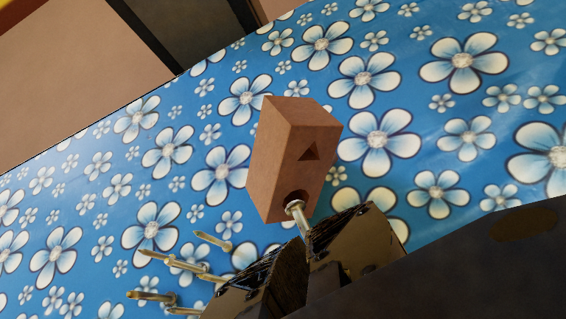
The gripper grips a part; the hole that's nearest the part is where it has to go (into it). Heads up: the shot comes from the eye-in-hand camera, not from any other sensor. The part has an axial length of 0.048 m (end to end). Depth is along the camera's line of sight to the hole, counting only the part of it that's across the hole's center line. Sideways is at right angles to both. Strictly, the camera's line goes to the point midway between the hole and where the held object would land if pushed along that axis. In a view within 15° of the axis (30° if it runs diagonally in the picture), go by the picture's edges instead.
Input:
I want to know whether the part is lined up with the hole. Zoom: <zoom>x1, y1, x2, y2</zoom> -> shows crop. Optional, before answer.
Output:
<zoom>220, 170, 320, 270</zoom>
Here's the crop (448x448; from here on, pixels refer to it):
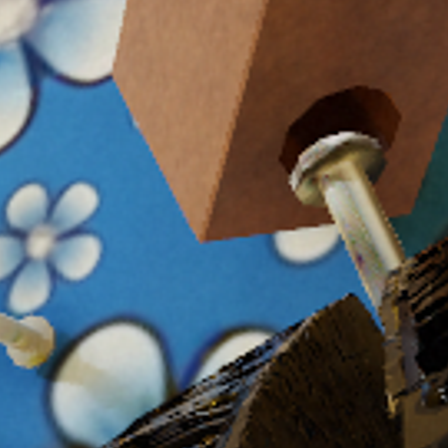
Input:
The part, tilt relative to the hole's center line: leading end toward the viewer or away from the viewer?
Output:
toward
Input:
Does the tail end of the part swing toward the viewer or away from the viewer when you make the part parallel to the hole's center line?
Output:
toward
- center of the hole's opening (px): (341, 137)
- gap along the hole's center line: 7 mm
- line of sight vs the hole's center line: 50°
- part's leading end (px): (330, 153)
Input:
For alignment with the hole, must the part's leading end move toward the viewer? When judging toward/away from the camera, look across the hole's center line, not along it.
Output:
no
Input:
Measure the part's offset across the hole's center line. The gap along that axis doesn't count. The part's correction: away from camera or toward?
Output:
Away from the camera.
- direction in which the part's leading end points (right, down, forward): [-0.34, -0.68, 0.65]
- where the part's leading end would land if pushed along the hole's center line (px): (306, 118)
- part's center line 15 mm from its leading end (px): (379, 257)
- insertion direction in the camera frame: [-0.40, -0.55, 0.73]
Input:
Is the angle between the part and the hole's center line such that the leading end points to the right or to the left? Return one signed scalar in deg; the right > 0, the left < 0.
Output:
7
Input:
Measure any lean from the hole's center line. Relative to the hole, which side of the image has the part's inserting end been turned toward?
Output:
Right
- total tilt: 10°
